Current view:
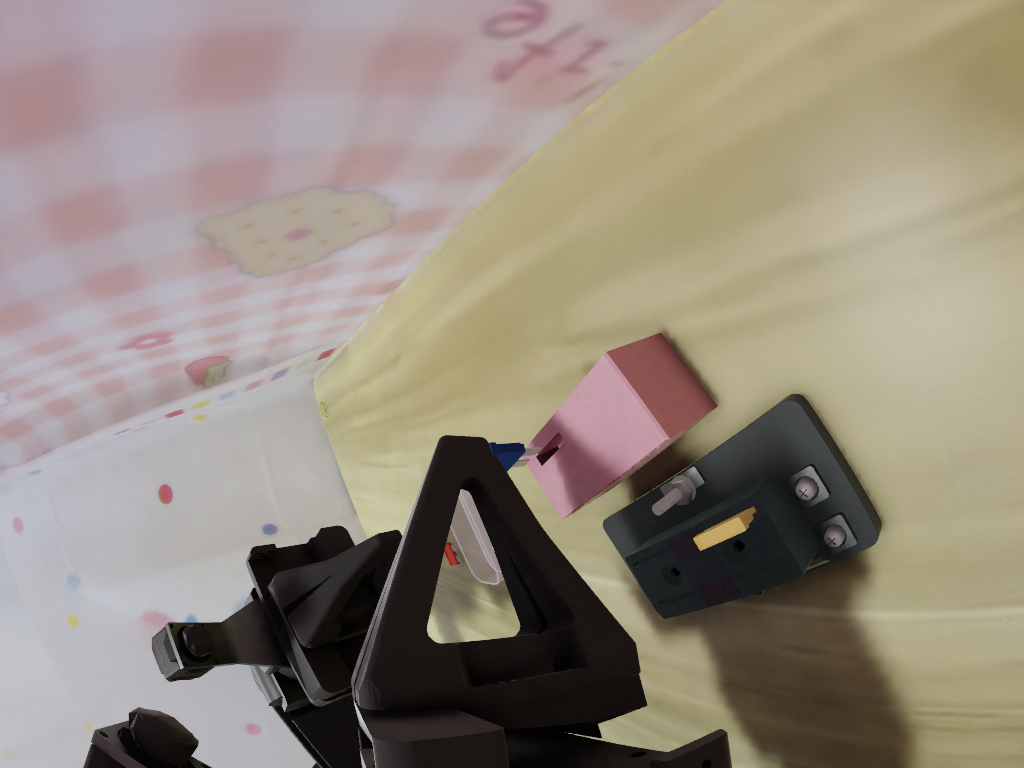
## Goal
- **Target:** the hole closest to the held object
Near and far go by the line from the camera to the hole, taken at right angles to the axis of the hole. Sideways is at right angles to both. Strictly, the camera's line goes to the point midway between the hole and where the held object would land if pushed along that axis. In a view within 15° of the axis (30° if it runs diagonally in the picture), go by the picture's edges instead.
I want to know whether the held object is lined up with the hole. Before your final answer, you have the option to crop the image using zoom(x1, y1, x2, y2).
zoom(470, 400, 580, 510)
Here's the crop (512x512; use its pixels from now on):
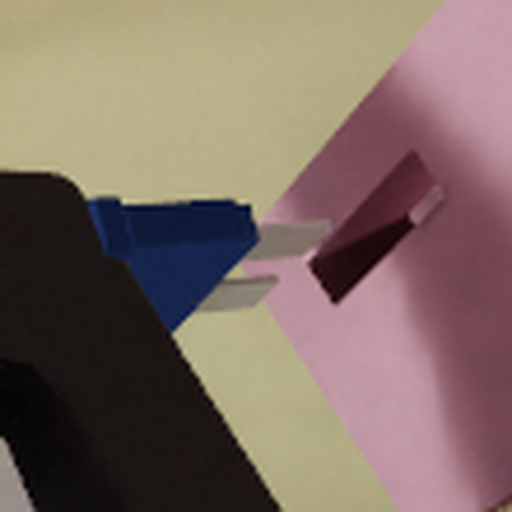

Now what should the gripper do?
Swing the held object's back end 18.1 degrees toward the bottom of the picture and 3.5 degrees to the near side, pivoting on its leading end. Then slide it straight in.
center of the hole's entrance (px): (372,231)
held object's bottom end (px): (290,265)
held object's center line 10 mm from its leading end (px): (162,276)
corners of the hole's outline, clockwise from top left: (413,146), (445,195), (335,308), (306,263)
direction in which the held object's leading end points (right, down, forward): [0.90, 0.00, 0.44]
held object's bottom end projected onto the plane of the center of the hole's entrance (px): (374,225)
